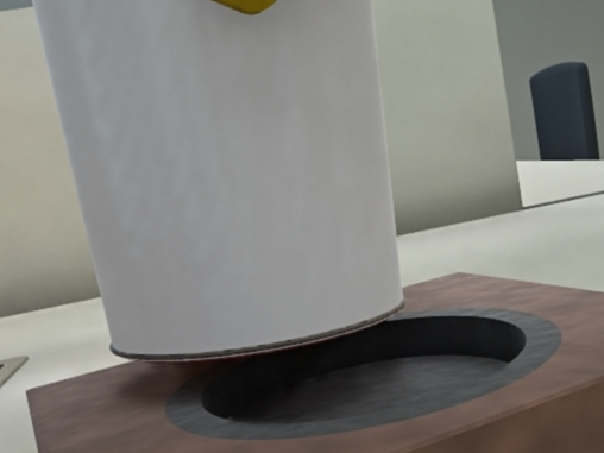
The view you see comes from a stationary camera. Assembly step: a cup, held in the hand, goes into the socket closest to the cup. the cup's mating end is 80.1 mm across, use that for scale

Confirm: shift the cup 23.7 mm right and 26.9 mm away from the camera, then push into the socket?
No. That move goes the wrong way. Swing the cup's upper end 3 degrees left, pivoting on its leading end. Move the cup 23.7 mm right and 26.9 mm towards the camera. Then push it straight in.
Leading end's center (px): x=262, y=326
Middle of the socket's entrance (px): x=363, y=361
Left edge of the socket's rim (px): x=200, y=395
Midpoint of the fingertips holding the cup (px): x=217, y=12
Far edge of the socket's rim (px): x=348, y=327
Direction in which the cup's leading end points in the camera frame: [0.13, 0.97, 0.18]
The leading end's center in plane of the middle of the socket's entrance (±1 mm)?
No
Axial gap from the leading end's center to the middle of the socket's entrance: 8.4 mm
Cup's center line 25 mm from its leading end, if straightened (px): x=242, y=237
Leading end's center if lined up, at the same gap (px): x=356, y=328
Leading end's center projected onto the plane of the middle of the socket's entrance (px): x=268, y=355
